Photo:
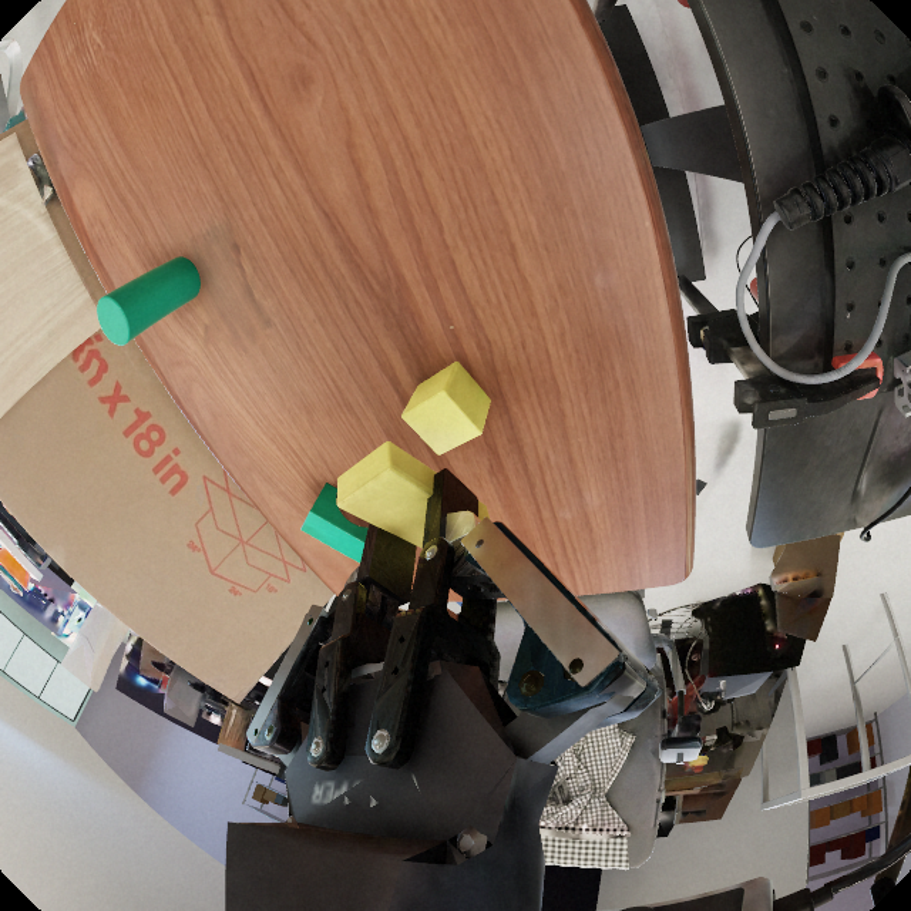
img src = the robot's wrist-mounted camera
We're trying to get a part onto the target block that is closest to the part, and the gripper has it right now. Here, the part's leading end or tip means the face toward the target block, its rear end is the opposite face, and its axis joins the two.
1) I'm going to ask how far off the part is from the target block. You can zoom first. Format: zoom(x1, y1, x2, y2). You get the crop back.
zoom(270, 330, 540, 600)
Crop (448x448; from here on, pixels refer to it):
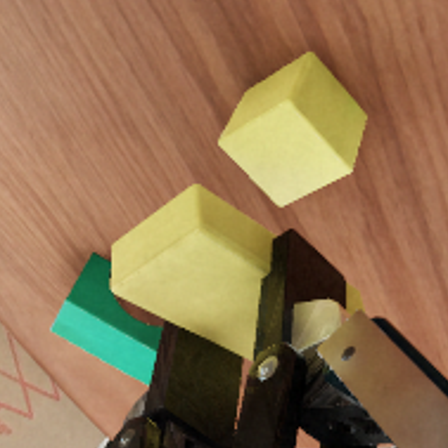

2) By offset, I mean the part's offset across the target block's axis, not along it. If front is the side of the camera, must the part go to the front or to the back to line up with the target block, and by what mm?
To the front, 2.3 mm.

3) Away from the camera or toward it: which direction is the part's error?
Away from the camera.

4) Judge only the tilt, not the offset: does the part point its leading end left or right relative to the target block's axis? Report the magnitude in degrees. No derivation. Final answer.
Left, 21.2°
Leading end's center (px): (243, 268)
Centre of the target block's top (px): (283, 158)
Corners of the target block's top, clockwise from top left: (214, 143), (288, 98), (353, 174), (278, 211)
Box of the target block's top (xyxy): [214, 98, 353, 211]
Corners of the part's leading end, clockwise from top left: (109, 243), (196, 179), (361, 289), (278, 334)
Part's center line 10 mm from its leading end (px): (246, 301)
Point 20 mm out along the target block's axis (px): (265, 202)
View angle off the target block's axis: 39.4°
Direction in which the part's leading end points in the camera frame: [-0.14, -0.74, 0.66]
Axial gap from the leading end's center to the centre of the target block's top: 42.5 mm
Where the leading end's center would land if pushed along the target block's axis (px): (284, 165)
